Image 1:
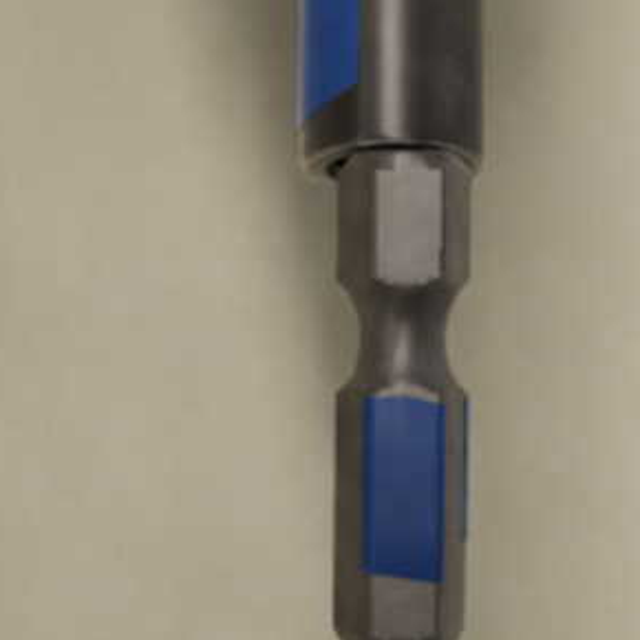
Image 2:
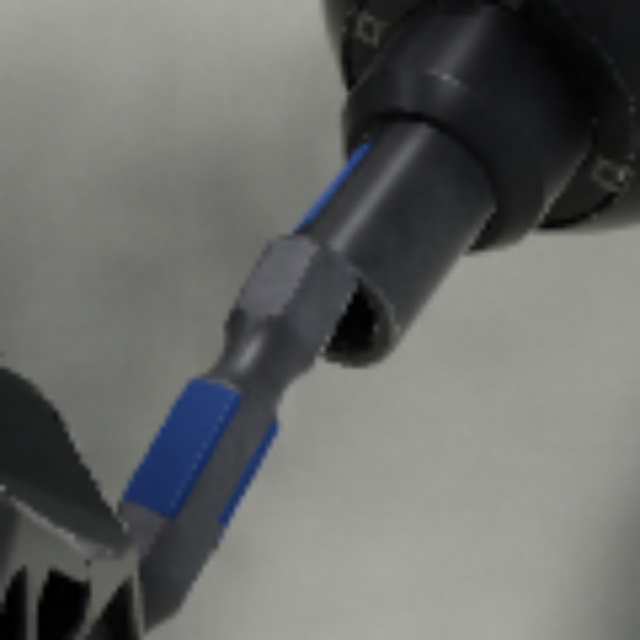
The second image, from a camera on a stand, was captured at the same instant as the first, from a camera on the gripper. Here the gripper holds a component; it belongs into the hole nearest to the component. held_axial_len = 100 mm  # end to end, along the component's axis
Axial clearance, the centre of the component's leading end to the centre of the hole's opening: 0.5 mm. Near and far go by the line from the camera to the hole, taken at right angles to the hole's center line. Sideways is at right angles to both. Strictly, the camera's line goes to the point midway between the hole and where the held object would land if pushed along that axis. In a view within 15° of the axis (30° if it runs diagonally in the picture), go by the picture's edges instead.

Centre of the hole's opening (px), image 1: (392, 170)
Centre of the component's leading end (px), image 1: (404, 153)
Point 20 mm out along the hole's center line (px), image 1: (389, 527)
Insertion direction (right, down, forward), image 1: [0.02, -0.99, 0.10]
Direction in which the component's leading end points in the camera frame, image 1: [0.00, -1.00, -0.08]
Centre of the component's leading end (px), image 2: (316, 261)
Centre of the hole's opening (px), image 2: (329, 311)
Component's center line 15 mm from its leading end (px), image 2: (214, 441)
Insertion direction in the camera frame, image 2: [0.43, -0.62, 0.65]
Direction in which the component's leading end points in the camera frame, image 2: [0.39, -0.75, 0.53]
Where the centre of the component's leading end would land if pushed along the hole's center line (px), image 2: (319, 256)
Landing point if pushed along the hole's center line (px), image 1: (404, 145)
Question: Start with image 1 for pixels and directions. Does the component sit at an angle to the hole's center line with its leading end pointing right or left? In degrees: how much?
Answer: 0°
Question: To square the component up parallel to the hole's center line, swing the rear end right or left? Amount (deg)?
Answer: 0°
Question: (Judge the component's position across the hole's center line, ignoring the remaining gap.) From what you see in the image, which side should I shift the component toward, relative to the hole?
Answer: The left
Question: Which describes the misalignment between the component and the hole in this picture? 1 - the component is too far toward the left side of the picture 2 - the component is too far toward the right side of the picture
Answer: 2
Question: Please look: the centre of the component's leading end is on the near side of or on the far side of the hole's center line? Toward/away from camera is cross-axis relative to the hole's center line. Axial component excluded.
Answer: Near side
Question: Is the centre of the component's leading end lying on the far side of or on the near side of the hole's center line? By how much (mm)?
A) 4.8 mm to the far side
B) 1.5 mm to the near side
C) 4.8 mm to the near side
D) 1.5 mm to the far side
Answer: C
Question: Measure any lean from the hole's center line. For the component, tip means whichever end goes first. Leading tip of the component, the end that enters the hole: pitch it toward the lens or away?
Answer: Away
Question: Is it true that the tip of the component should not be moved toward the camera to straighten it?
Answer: Yes
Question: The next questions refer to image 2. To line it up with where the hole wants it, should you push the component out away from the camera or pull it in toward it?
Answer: Push out
